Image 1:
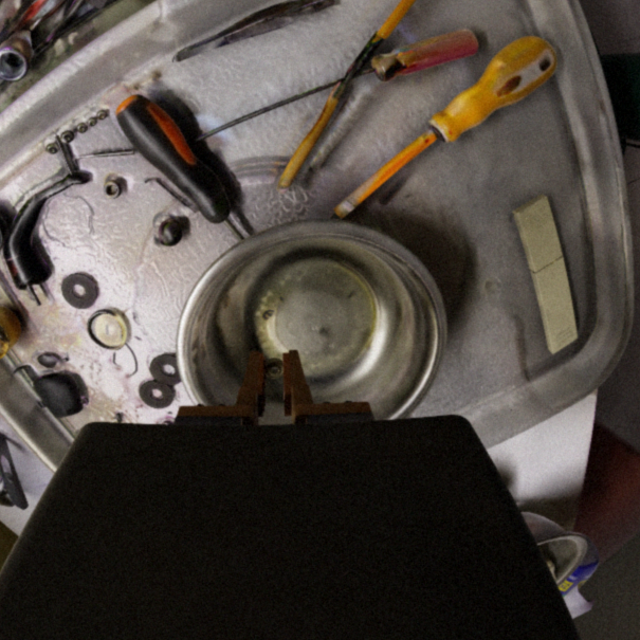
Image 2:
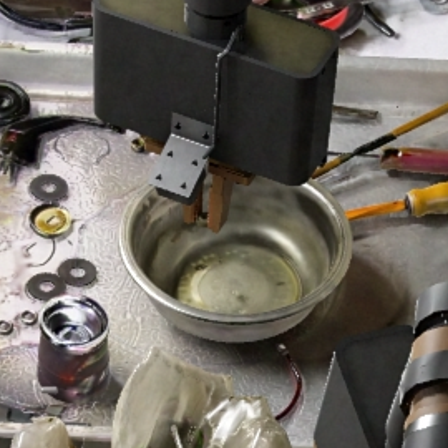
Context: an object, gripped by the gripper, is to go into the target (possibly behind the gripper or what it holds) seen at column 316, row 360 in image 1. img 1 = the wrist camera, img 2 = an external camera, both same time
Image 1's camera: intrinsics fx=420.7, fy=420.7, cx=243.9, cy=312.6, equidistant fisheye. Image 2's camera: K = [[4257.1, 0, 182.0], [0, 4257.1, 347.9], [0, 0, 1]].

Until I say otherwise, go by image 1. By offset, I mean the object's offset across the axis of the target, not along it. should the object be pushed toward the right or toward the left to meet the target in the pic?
toward the right
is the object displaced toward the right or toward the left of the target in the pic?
toward the left
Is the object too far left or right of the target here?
left
